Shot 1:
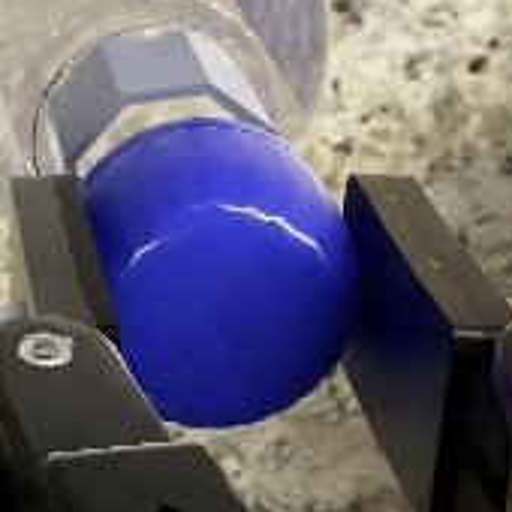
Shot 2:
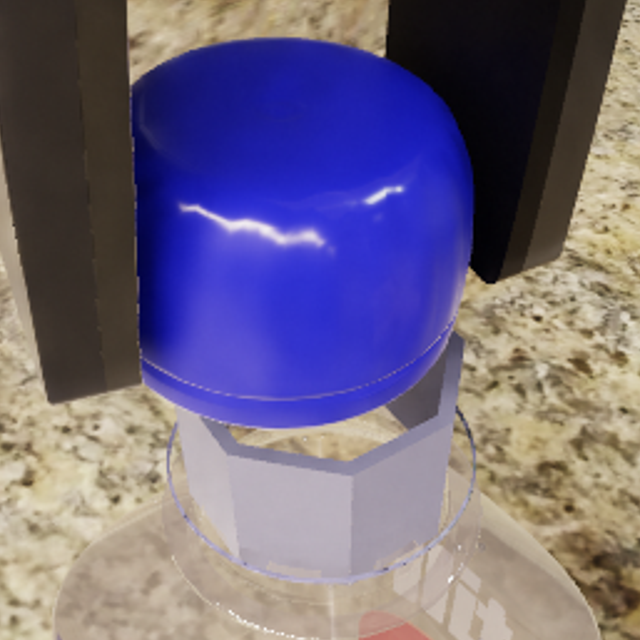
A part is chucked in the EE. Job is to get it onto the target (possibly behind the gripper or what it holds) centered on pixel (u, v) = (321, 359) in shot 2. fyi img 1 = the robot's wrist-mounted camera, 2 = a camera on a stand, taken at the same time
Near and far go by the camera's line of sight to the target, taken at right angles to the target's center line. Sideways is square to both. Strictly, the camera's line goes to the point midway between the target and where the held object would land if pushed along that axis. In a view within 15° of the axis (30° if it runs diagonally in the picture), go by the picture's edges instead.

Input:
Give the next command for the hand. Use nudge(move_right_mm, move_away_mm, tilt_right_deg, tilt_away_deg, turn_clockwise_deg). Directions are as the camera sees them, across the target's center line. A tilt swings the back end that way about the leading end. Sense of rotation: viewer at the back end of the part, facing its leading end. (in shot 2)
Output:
nudge(3.7, -3.8, -2, 2, 0)

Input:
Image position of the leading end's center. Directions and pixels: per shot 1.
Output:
(190,235)

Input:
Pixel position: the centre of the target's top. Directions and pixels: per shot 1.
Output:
(172,185)

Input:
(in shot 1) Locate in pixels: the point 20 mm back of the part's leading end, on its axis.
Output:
(225,323)

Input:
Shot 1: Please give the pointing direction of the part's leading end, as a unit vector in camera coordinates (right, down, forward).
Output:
[-0.02, -0.40, 0.92]

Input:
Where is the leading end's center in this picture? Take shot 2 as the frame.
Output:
(279,304)

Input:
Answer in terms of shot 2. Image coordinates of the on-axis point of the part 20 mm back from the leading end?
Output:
(280,111)

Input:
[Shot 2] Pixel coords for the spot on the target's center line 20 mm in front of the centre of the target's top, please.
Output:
(322,169)

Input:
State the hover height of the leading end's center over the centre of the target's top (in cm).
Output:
0.33 cm

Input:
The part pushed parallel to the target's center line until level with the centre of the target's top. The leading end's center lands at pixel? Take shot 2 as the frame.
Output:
(280,331)

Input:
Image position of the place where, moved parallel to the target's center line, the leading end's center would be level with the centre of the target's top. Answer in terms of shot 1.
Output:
(185,222)

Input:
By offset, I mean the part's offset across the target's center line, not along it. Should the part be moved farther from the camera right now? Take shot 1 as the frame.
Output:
No

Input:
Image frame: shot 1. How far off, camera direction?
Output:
5.2 mm too far from the camera.
